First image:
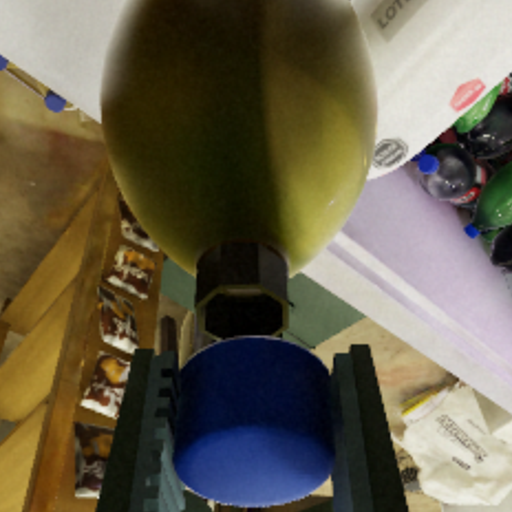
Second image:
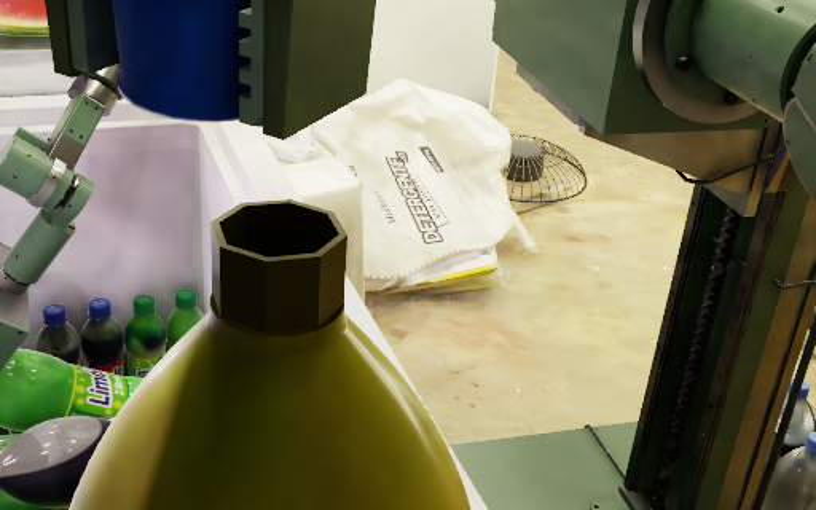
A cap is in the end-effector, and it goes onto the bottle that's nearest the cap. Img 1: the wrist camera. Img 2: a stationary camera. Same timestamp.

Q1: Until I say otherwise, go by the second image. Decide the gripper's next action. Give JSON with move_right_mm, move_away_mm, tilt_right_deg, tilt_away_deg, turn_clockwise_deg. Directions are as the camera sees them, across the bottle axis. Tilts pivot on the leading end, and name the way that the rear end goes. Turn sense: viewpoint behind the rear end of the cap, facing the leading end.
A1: {"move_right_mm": 10.2, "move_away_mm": 8.9, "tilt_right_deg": 3, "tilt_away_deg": 6, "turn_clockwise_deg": 0}
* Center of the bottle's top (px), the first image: (242, 317)
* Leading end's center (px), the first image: (254, 391)
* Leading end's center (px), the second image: (219, 76)
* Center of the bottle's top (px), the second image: (279, 228)
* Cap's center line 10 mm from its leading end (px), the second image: (215, 16)
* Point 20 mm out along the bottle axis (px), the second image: (281, 126)
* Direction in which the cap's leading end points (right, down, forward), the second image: [-0.04, 0.82, 0.57]
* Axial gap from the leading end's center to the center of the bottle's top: 32 mm
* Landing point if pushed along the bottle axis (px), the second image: (222, 251)
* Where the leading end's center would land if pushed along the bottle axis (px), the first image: (252, 280)
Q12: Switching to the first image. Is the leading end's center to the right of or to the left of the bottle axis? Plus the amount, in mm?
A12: 3 mm right
